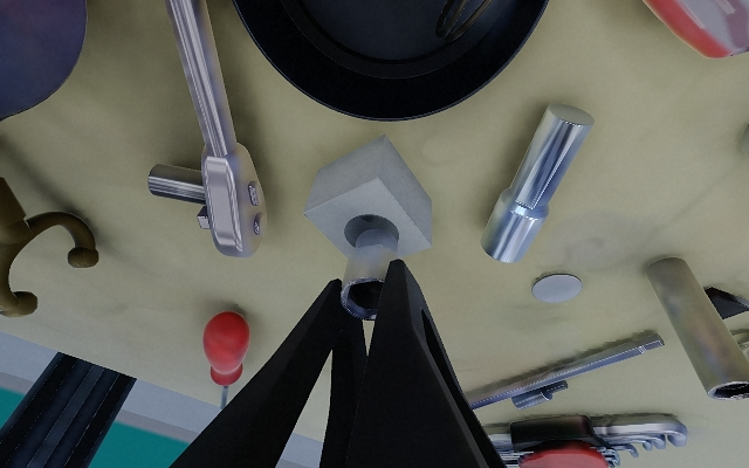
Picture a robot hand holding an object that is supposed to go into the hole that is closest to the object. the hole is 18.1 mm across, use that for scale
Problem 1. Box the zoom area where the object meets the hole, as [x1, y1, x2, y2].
[300, 190, 440, 330]
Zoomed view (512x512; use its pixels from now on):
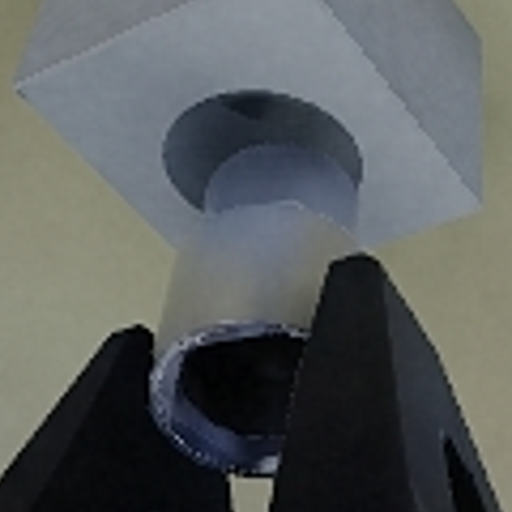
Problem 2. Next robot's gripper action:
Swing the object's rear end 9.3° further from the camera, pivoting on its leading end. Move the object 2 mm to the left and 4 mm nearer to the camera. Then guide it straight in.
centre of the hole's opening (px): (262, 164)
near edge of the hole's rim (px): (271, 91)
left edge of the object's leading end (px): (204, 194)
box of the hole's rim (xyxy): [162, 90, 363, 231]
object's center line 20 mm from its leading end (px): (263, 361)
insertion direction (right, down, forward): [0.10, -0.71, 0.70]
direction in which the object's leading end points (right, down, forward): [0.08, -0.59, 0.80]
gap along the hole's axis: 1 mm
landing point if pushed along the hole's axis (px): (284, 194)
